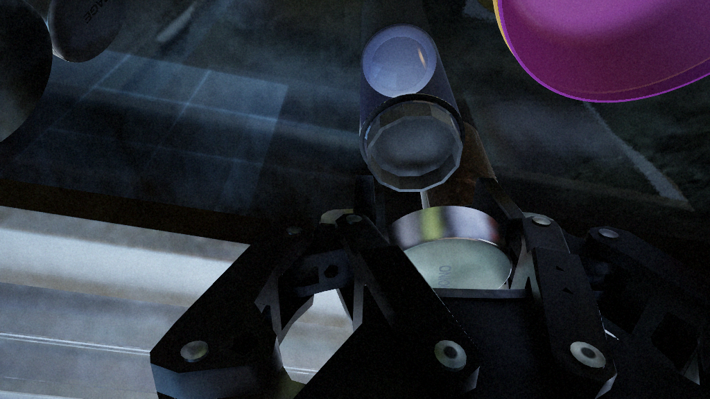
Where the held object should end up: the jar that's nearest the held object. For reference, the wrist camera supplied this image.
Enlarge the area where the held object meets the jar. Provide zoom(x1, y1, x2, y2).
zoom(250, 60, 530, 340)
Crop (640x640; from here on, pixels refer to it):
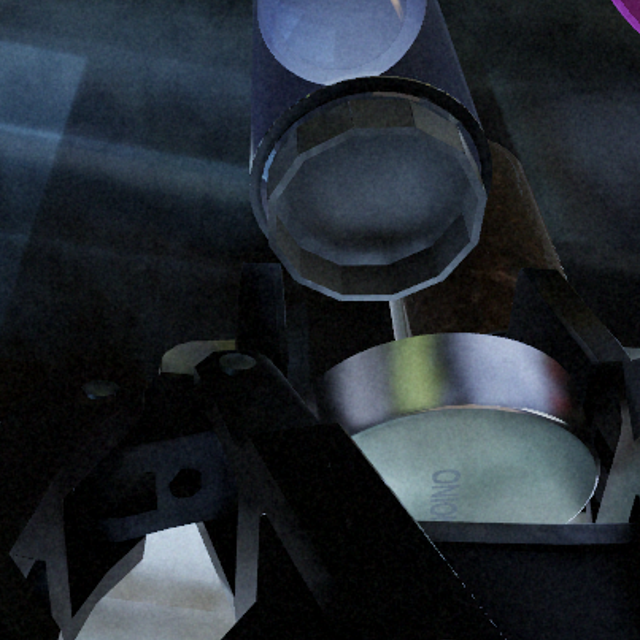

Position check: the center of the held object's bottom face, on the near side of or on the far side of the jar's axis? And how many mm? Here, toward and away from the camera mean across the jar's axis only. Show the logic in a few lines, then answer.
Leading end at (431, 425), jar at (374, 221)
Gap along the axis ≈ 34.2 mm
Pushed straight on, it lands at (405, 281)
Its miss has a component of 64.1 px to the far side
Scale that way ≈ 4.4 px/mm
Offset = 64.1 / 4.4 = 14.6 mm
Final answer: Far side, 14.6 mm

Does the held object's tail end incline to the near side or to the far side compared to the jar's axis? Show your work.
If it were straight, the held object would be seen about 50° from end-on
It's seen about 55° from end-on
Its tail end leans 55 - 50 = 5° to the far side, so its leading end points to the near side
Final answer: Far side

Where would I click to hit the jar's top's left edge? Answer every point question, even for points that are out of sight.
(267, 241)

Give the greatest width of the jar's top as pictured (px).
220 px

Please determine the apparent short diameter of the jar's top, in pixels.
173 px

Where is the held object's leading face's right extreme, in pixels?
(578, 405)

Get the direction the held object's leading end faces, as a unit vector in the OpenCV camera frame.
[0.00, -0.74, 0.68]

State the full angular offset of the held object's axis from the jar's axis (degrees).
5 degrees
